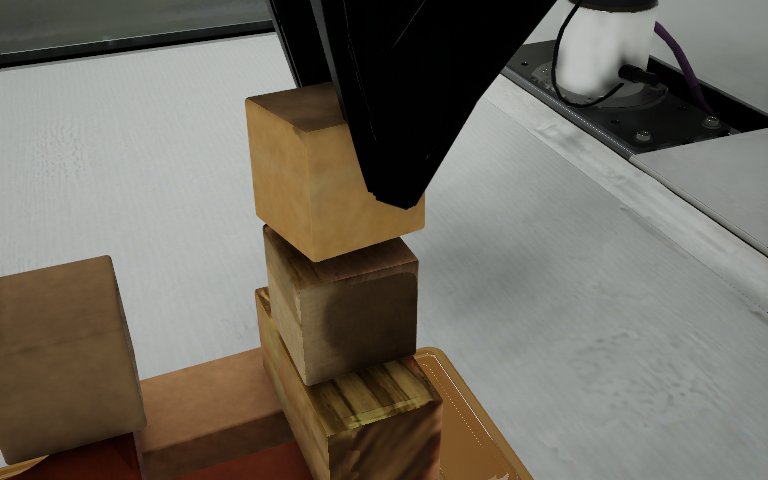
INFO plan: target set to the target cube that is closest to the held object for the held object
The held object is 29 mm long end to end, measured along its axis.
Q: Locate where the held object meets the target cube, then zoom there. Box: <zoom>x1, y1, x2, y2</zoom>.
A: <zoom>200, 70, 490, 360</zoom>
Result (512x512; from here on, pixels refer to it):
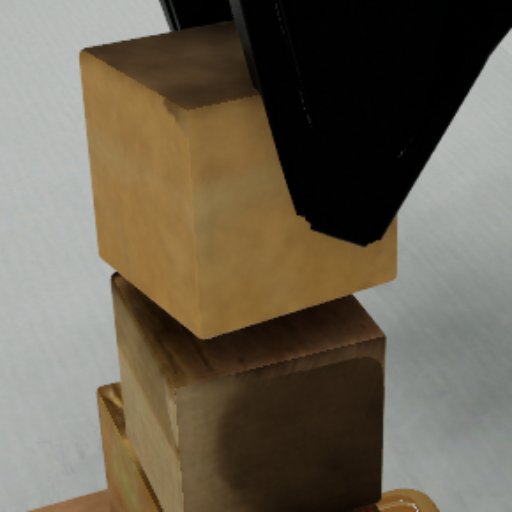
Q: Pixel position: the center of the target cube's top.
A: (243, 300)
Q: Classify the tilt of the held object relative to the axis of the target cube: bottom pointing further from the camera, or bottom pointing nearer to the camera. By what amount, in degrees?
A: Nearer, 7°
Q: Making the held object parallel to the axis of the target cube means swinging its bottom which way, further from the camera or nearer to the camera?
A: Further
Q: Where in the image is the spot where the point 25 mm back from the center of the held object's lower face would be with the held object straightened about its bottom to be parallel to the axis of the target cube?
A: (237, 95)
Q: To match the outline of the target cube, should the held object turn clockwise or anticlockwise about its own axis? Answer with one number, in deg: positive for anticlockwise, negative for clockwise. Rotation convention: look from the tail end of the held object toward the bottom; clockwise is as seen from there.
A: -10
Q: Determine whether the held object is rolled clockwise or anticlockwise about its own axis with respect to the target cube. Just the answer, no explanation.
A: Anticlockwise
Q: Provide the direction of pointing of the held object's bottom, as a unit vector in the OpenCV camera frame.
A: [0.02, 0.89, 0.45]
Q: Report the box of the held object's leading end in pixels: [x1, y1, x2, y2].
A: [96, 209, 400, 344]
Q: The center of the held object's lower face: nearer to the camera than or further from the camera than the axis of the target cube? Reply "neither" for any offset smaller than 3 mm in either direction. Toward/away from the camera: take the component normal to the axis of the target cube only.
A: neither
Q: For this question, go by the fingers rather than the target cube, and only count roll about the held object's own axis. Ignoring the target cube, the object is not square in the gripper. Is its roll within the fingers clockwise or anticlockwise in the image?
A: Anticlockwise
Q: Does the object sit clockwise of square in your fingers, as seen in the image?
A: No
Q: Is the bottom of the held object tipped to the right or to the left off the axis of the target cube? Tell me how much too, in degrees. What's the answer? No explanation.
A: 0°
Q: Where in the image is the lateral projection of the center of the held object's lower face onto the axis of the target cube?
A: (242, 270)
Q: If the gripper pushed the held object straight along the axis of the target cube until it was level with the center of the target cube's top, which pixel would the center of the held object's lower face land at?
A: (246, 300)
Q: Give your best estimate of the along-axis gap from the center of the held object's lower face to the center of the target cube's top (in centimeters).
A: 0.47 cm
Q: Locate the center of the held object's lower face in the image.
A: (245, 270)
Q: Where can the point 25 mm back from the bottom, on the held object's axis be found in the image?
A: (236, 86)
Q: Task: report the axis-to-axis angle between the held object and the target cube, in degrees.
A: 7°
